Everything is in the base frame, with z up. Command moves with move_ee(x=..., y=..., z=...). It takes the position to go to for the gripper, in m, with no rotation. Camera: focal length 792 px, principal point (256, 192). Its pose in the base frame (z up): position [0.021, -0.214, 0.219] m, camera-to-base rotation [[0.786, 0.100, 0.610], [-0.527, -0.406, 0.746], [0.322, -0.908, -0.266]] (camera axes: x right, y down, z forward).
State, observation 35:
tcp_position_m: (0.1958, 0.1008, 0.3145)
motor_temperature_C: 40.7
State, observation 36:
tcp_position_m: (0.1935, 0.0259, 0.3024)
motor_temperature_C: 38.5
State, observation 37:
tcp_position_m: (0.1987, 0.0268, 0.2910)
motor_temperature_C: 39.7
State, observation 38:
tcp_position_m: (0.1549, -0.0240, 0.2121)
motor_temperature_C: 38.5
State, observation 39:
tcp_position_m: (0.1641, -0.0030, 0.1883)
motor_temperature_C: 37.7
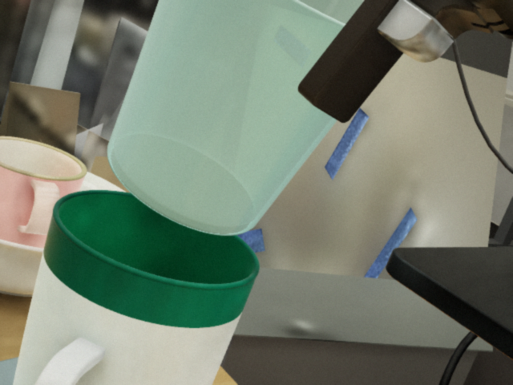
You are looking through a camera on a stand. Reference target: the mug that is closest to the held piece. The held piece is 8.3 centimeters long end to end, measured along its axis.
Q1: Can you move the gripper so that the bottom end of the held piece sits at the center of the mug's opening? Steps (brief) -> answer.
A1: Now at (0.1641, -0.0030, 0.1883)
Move by (-0.0063, -0.0050, -0.0174)
x: 0.1641 - 0.0063 = 0.1578
y: -0.0030 - 0.0050 = -0.0080
z: 0.1883 - 0.0174 = 0.1709
Answer: move_ee(x=0.1578, y=-0.0080, z=0.1709)

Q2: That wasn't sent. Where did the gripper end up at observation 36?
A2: (0.1935, 0.0259, 0.3024)

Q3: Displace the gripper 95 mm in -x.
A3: move_ee(x=0.0691, y=-0.0030, z=0.1883)
